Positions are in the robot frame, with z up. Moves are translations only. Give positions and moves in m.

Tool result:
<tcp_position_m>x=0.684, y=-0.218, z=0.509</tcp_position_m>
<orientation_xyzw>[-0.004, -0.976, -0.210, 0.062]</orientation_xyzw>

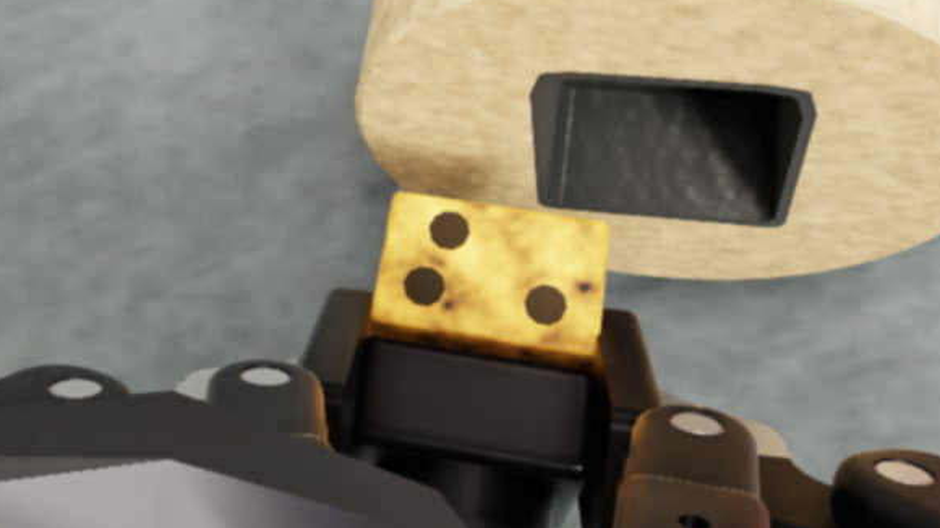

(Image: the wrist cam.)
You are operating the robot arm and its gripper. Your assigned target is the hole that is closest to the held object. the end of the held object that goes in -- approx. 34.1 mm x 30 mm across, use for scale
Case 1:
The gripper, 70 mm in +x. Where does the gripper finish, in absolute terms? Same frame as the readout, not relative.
x=0.754, y=-0.218, z=0.509
